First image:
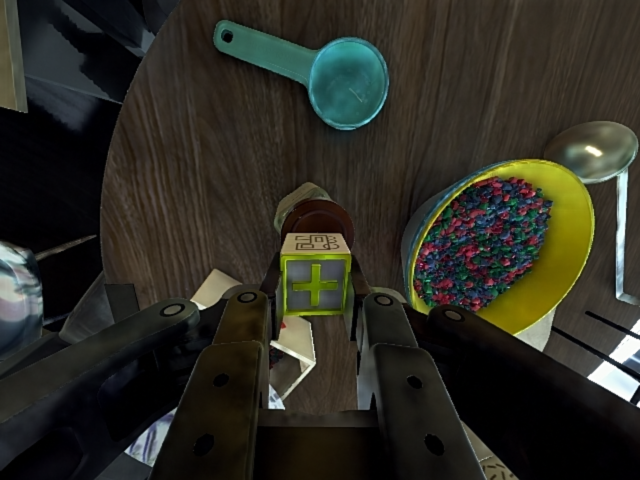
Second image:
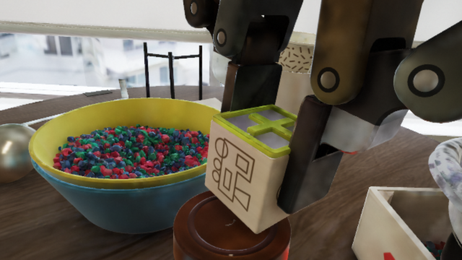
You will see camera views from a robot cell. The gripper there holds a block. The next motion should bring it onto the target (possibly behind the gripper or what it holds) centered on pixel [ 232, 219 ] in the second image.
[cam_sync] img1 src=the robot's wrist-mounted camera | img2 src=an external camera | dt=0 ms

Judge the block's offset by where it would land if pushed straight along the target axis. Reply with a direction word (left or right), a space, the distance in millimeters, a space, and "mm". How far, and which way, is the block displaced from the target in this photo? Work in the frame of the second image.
right 8.4 mm
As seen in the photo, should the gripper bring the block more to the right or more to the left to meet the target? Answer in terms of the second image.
It should bring it more to the left.
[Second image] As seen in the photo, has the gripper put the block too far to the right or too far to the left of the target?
It has put it too far to the right.
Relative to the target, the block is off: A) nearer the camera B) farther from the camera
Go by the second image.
B
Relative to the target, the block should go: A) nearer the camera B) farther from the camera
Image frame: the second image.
A
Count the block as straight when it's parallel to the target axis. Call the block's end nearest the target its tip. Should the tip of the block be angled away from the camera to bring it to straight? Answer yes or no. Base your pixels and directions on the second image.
no
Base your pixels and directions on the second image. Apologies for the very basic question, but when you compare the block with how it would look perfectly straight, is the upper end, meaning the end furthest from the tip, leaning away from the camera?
No
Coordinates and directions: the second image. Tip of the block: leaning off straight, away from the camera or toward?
Away
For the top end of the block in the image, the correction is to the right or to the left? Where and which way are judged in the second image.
left
